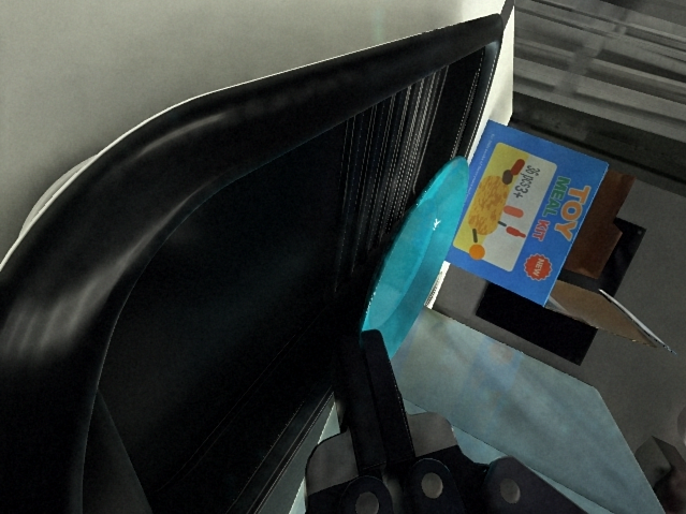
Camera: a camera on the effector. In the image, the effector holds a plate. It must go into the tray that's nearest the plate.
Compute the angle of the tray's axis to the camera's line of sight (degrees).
77°

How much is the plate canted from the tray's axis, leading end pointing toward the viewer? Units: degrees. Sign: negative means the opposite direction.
-4

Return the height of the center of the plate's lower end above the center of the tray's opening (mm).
5.7 mm

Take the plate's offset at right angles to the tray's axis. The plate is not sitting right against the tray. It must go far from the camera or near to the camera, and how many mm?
Near to the camera, by 6.6 mm.

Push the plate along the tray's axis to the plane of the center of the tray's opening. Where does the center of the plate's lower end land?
(389, 255)

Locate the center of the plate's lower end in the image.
(401, 260)

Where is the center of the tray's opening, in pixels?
(396, 231)

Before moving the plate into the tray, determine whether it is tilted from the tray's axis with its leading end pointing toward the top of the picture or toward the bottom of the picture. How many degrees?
Up, 1°

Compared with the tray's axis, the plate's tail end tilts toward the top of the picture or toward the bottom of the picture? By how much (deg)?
Down, 1°

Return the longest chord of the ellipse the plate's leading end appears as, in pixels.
158 px

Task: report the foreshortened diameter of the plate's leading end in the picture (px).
40 px

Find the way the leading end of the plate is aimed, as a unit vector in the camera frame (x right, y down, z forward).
[-0.88, -0.38, 0.28]

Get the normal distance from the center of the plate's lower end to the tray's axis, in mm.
12.1 mm
